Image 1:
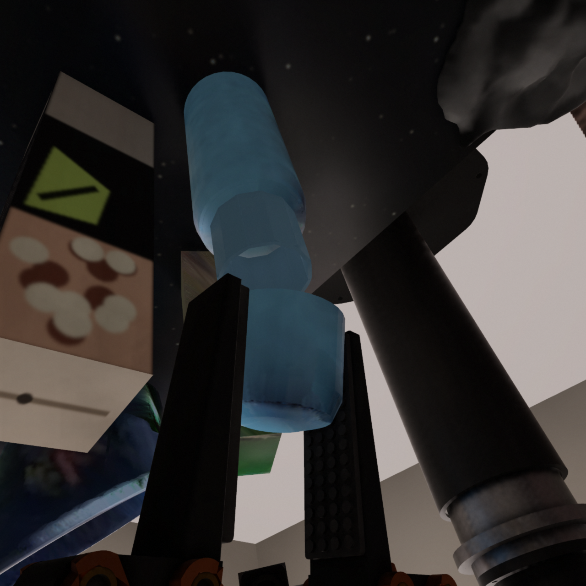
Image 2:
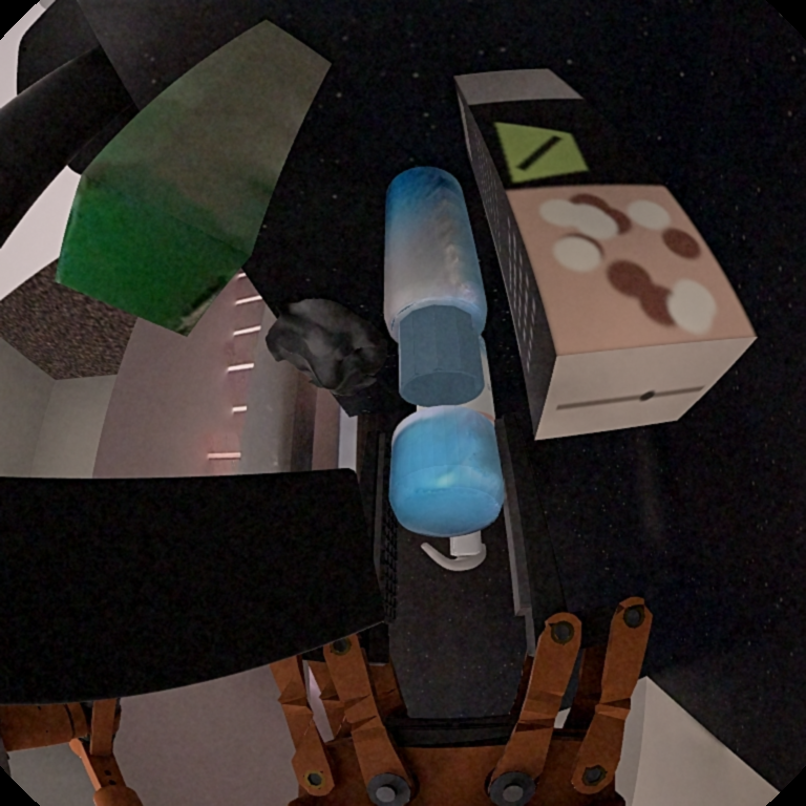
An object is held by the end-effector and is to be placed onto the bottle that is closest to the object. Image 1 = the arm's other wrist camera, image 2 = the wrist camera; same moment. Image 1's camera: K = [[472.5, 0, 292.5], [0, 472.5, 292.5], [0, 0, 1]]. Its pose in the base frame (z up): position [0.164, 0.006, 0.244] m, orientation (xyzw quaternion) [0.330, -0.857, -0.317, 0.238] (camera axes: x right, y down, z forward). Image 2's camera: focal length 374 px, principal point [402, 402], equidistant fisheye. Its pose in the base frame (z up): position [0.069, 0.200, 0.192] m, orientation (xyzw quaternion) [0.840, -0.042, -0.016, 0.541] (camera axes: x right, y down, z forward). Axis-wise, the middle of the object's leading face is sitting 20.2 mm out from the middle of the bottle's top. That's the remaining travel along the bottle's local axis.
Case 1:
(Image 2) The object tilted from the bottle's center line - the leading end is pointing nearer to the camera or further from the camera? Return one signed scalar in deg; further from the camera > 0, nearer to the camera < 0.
22.1
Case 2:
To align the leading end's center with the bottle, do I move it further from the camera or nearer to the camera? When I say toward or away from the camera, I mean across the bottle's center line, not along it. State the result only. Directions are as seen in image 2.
Nearer
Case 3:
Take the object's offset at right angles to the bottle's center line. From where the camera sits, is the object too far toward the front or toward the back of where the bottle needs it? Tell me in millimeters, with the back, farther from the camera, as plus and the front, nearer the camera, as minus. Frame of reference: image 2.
+2.5 mm
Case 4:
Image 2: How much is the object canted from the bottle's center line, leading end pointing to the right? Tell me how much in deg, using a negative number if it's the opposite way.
0.3
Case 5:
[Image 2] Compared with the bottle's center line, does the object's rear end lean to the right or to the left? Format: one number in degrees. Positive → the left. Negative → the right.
0.3
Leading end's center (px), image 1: [282, 319]
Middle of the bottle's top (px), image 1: [265, 279]
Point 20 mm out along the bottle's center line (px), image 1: [276, 323]
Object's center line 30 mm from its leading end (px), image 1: [273, 416]
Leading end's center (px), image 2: [444, 443]
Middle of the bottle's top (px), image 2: [441, 390]
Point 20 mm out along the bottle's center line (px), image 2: [445, 440]
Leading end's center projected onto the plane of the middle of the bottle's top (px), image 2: [441, 393]
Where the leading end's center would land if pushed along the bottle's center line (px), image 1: [271, 275]
